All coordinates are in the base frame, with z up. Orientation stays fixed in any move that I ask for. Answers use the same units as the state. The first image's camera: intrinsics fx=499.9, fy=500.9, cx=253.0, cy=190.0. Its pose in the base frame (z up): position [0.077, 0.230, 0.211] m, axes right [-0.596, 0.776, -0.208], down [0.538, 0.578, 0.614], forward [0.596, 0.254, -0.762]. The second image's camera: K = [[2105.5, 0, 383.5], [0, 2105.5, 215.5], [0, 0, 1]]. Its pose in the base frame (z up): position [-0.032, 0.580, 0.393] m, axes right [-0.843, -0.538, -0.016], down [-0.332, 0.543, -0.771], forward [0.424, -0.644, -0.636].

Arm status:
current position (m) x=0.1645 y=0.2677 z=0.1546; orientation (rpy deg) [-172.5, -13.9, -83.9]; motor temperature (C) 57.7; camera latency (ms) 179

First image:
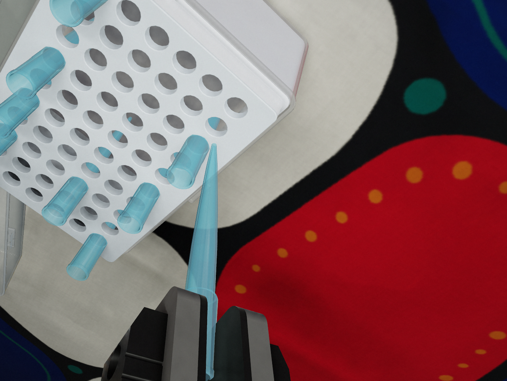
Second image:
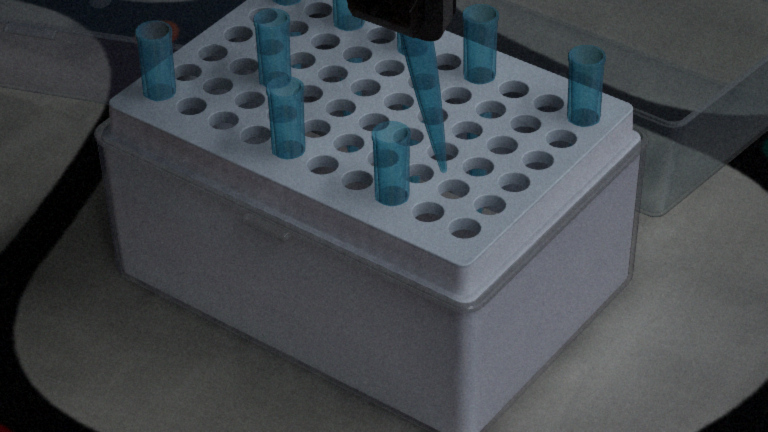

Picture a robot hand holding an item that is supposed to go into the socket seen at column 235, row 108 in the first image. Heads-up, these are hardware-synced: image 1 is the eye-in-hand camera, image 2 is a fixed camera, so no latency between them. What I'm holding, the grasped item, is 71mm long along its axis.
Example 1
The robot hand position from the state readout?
x=0.1645 y=0.2677 z=0.1546
